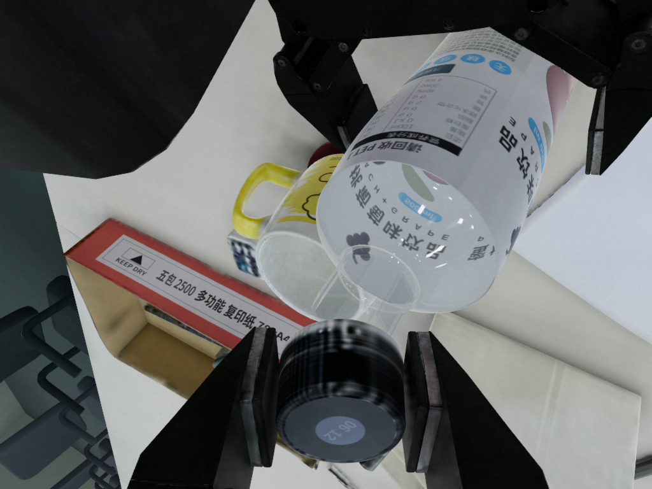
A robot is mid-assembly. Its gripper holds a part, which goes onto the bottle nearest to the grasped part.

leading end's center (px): [341, 361]
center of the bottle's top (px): [350, 324]
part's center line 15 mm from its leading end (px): [340, 410]
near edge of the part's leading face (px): [358, 319]
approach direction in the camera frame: [0.47, -0.64, 0.61]
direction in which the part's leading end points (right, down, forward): [0.04, -0.61, 0.80]
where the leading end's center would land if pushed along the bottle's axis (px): [364, 321]
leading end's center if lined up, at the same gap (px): [326, 363]
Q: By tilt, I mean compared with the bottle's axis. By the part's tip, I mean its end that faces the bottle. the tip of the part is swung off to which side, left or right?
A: left
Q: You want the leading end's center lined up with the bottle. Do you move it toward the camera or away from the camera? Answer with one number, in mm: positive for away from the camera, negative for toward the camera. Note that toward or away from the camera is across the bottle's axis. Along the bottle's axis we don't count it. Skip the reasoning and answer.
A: 5.4
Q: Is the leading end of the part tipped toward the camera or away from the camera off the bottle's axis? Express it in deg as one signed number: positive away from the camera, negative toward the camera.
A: 17
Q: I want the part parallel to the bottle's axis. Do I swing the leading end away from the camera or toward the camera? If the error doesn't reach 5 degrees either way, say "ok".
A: toward
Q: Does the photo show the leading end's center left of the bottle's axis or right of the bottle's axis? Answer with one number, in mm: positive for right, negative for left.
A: 3.0
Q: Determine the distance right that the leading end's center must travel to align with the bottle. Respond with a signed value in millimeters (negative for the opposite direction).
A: -3.0
